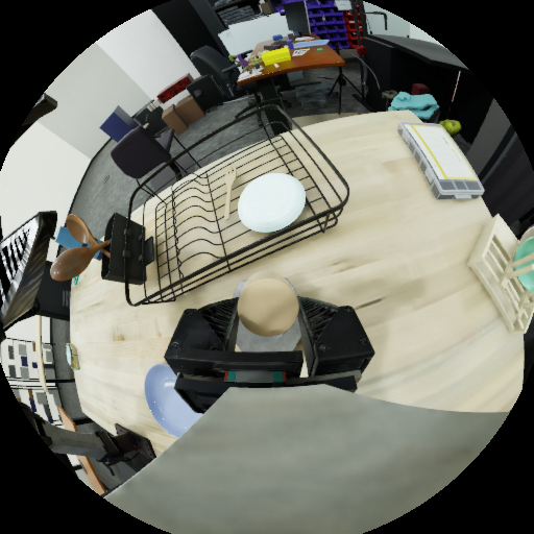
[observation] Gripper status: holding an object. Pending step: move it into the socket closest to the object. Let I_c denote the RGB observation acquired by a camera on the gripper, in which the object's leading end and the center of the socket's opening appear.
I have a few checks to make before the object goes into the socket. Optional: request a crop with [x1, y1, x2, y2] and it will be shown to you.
[200, 210, 350, 360]
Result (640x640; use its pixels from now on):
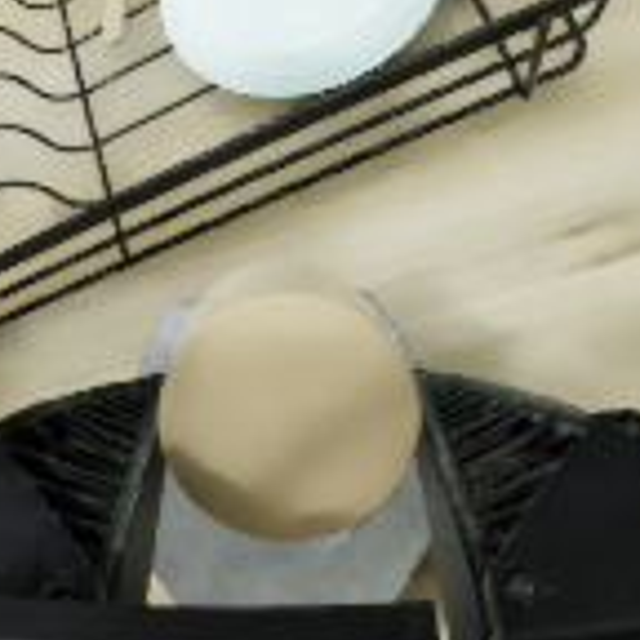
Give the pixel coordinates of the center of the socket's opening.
(281, 469)
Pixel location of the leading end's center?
(283, 360)
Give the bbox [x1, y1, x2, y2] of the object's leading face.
[181, 259, 384, 455]
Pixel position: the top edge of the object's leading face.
(283, 258)
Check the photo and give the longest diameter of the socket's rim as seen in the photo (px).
201 px
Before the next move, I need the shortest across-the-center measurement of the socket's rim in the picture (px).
192 px
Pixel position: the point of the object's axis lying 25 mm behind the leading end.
(286, 384)
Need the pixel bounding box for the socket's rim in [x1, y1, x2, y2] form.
[181, 370, 381, 563]
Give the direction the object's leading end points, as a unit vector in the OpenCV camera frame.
[-0.03, -0.11, 0.99]
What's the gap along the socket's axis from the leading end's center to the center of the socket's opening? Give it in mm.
Unclear when looking along the axis: about 0 to 19 mm. A side view would help.
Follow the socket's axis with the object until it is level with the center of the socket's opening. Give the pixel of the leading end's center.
(282, 355)
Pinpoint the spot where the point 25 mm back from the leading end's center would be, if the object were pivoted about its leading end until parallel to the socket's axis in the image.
(285, 370)
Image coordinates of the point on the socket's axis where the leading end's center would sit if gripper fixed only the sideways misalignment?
(282, 480)
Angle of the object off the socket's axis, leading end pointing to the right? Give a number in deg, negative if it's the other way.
-0.6
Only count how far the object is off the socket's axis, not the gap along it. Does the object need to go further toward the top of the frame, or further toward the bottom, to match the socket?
Further toward the bottom
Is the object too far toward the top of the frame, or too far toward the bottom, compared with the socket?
Too far toward the top
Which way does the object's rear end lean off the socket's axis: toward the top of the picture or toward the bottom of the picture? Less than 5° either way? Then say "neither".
Down
